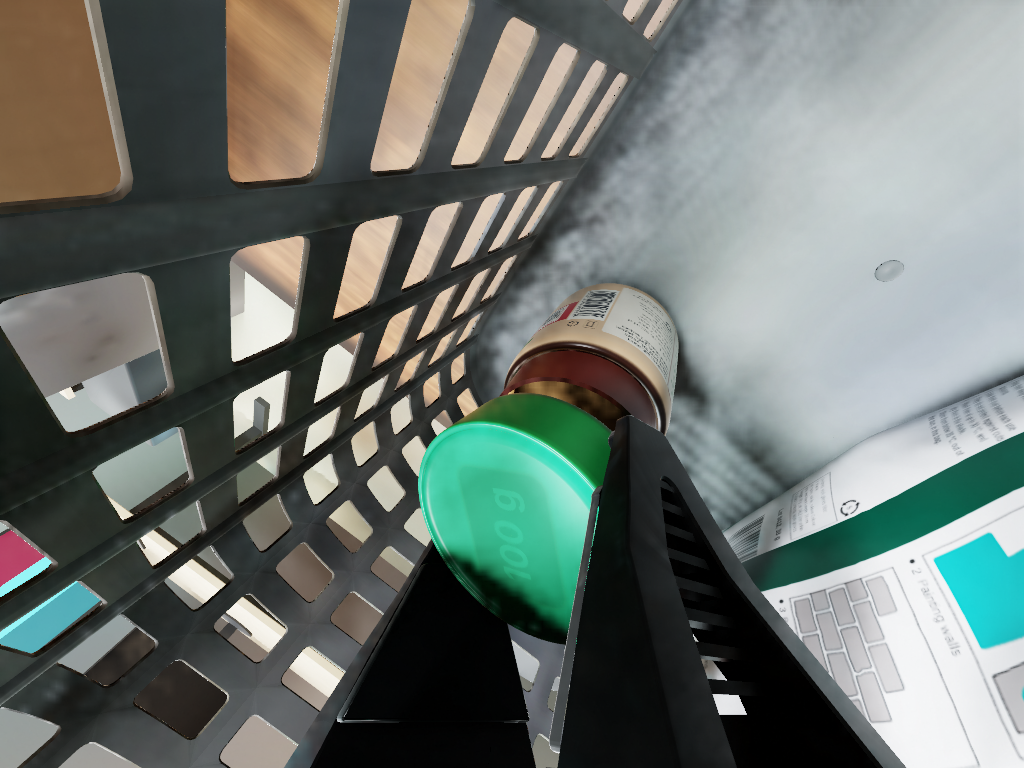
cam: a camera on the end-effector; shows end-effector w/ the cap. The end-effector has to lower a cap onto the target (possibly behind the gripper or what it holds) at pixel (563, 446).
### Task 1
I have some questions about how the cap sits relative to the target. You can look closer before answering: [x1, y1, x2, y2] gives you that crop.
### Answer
[370, 290, 790, 710]
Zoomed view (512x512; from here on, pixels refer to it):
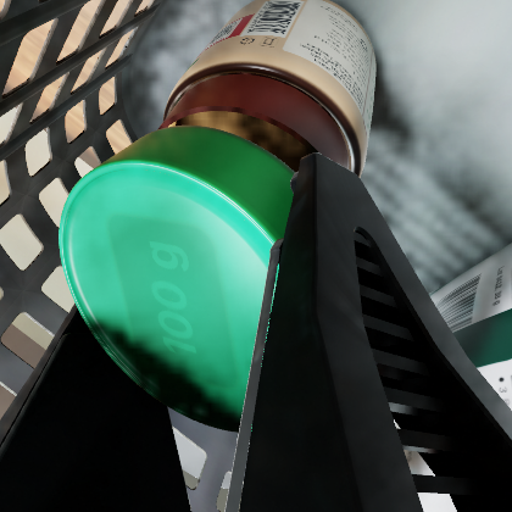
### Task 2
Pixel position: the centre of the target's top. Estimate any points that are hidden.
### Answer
x=236, y=190
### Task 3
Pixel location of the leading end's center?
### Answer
x=211, y=252
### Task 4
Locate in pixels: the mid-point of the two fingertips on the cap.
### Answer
x=197, y=233
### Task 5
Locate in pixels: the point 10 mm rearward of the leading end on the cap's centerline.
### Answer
x=191, y=275
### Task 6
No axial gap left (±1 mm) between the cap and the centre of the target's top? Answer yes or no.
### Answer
No
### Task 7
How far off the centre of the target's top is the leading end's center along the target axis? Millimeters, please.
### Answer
25.8 mm
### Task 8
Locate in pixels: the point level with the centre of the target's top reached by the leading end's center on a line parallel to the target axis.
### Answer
x=241, y=185
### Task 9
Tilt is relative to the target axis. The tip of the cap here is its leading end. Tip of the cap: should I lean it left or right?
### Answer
Left.
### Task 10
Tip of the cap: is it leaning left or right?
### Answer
Right.
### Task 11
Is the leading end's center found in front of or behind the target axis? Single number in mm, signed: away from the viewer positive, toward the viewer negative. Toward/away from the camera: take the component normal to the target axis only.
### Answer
-2.8
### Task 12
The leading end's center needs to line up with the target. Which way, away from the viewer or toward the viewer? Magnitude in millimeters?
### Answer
Away, 2.8 mm
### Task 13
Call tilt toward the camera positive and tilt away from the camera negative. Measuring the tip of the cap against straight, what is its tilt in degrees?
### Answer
-10°
